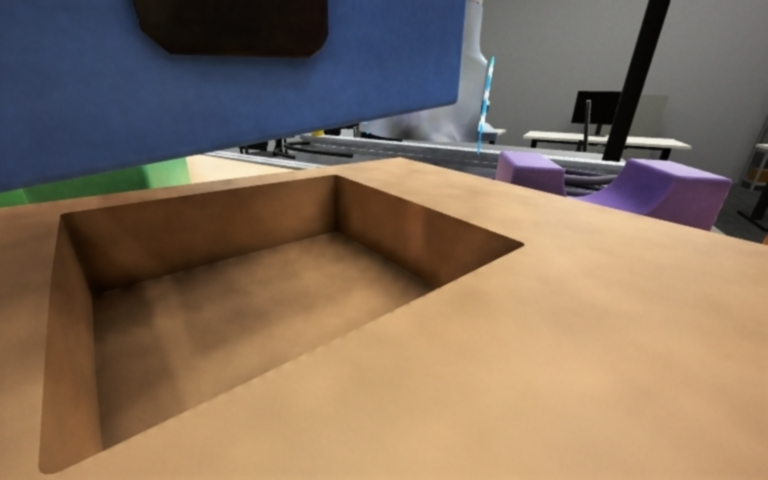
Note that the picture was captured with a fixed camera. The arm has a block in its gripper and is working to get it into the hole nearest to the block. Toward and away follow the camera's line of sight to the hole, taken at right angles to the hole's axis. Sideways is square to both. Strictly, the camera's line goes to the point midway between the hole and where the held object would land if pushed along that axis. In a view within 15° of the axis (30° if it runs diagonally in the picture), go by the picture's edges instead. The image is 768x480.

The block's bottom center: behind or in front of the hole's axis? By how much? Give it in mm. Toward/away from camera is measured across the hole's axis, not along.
15 mm behind
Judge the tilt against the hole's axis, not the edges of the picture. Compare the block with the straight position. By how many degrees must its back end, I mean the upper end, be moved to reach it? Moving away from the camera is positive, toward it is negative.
+6°
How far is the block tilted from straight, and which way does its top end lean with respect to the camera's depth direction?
6 degrees, top end toward the camera
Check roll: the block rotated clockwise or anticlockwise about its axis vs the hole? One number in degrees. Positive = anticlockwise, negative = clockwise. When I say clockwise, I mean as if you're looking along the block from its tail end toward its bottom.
-3
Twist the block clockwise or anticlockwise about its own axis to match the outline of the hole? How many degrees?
3° anticlockwise
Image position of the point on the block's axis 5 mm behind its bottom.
[211, 80]
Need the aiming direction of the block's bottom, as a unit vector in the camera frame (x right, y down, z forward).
[0.03, 0.85, 0.53]
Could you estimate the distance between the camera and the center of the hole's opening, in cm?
7.9 cm
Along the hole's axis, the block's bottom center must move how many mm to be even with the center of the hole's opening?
25 mm
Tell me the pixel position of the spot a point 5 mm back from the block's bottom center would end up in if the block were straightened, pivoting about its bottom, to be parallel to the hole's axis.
[214, 80]
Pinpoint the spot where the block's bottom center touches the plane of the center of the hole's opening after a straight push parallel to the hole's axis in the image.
[234, 210]
